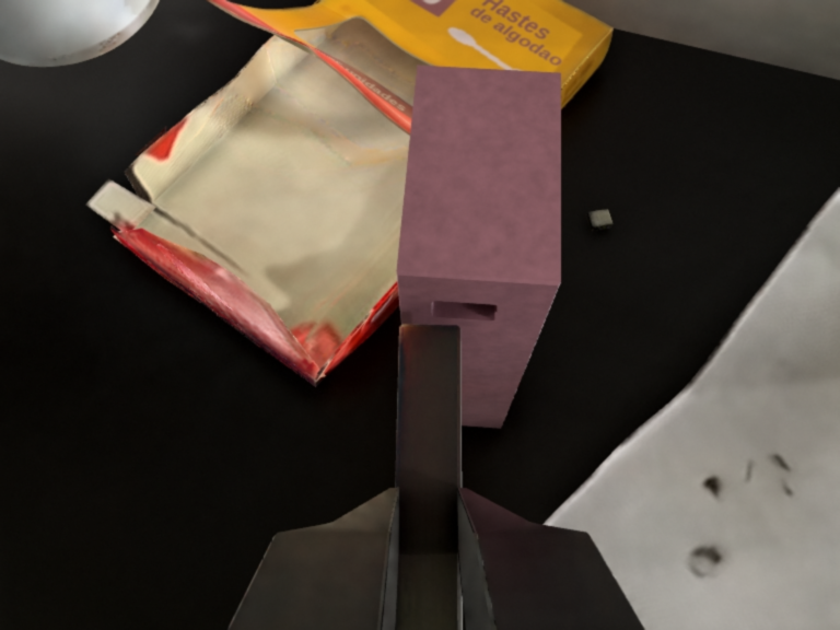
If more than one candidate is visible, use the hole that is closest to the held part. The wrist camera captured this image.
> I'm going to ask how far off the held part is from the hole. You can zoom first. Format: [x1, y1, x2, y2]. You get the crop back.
[220, 200, 580, 560]
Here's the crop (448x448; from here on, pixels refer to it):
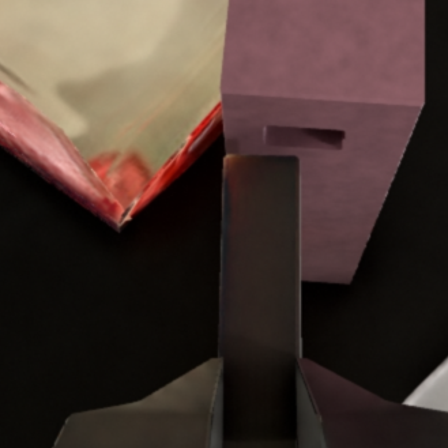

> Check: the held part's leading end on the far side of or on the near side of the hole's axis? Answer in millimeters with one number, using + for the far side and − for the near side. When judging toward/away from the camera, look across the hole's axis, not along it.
-0.2

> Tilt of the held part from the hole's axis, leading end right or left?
left

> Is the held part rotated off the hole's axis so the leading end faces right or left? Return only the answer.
left

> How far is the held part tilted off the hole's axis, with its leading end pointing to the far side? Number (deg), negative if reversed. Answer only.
-3

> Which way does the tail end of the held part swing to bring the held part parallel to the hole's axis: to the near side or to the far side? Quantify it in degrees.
near side, 3 degrees

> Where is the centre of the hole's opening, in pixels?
(304, 138)

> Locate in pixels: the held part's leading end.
(261, 160)

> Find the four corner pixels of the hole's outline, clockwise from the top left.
(263, 125), (347, 130), (342, 150), (263, 145)

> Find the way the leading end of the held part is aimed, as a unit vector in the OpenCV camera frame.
[0.02, -0.94, 0.33]

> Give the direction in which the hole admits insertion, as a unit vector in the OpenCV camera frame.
[0.08, -0.92, 0.38]

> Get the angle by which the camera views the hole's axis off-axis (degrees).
67 degrees

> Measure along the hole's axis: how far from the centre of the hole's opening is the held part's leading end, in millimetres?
3.7 mm

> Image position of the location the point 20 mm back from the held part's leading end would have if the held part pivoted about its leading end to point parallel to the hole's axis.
(250, 307)

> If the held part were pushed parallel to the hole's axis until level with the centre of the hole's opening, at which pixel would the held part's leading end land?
(263, 134)
